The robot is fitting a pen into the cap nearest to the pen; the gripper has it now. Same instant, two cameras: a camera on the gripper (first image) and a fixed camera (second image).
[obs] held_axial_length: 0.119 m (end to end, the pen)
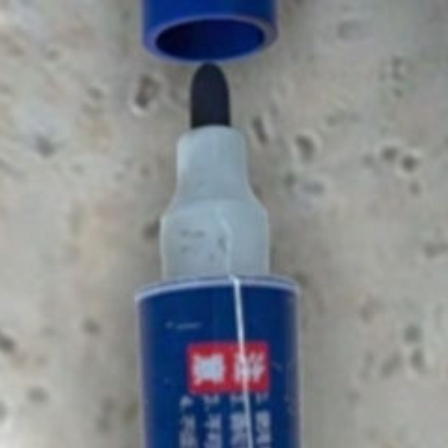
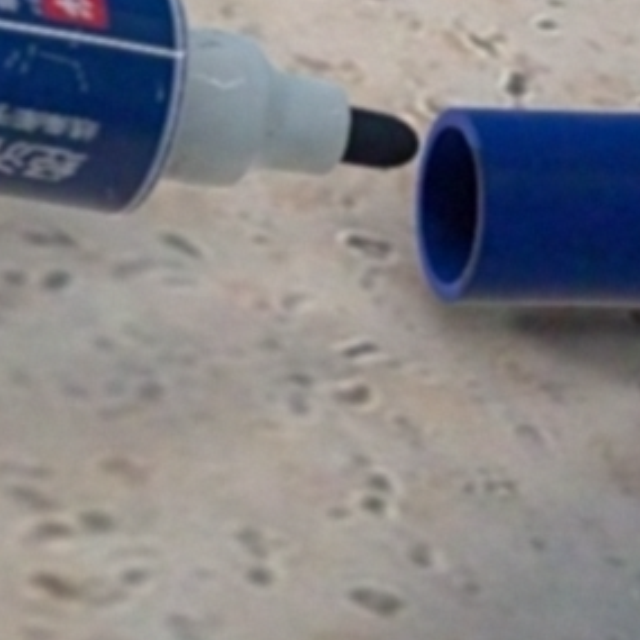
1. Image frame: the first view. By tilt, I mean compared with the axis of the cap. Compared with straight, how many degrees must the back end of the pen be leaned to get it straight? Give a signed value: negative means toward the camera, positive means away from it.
+9.6°
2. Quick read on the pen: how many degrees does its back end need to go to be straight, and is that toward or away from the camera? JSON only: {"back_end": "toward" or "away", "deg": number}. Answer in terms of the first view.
{"back_end": "away", "deg": 9.6}
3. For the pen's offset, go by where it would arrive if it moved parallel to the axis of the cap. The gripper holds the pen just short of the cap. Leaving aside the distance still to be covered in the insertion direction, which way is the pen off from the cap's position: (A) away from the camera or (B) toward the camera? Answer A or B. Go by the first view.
B
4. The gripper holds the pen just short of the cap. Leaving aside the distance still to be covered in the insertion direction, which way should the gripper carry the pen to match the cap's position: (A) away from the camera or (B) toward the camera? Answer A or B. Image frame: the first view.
A
